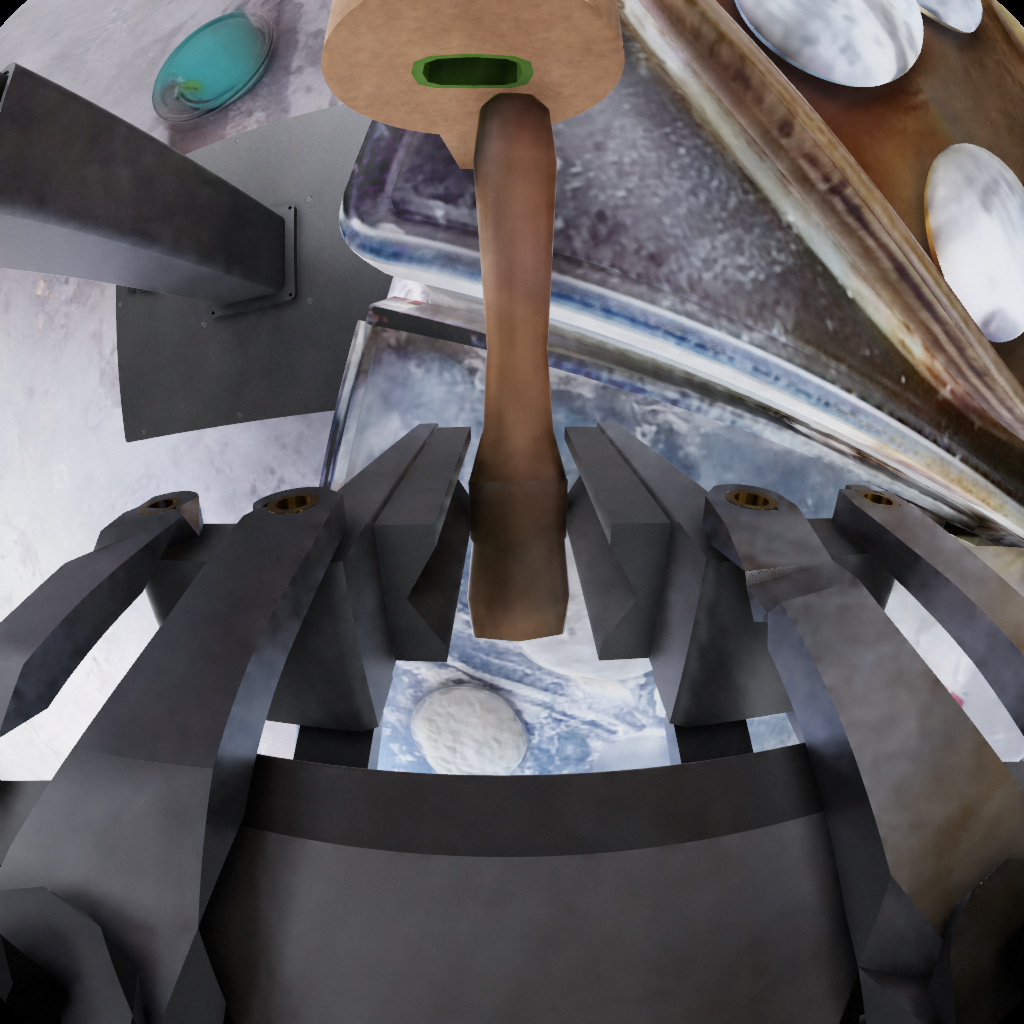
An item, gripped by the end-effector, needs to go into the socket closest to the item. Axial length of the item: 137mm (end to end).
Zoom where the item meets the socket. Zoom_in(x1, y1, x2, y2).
zoom_in(280, 0, 720, 440)
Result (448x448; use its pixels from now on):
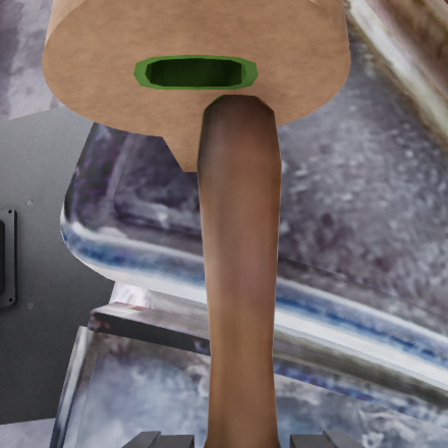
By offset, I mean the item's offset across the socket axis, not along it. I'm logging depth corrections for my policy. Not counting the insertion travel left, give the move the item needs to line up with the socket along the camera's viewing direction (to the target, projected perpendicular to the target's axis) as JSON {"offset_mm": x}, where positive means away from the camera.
{"offset_mm": 1.2}
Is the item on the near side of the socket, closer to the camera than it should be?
Yes
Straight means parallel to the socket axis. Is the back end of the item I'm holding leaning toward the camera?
Yes.
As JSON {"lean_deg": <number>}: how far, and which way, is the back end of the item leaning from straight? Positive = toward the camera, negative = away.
{"lean_deg": 5}
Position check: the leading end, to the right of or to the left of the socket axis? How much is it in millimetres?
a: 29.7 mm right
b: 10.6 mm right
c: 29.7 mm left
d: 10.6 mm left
b
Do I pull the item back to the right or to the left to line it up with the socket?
left
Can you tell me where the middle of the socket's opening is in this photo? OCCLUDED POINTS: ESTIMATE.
(196, 73)
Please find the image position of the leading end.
(238, 97)
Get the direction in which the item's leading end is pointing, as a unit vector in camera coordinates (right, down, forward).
[-0.01, -0.99, -0.17]
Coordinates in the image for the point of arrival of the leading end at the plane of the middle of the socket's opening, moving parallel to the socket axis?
(238, 70)
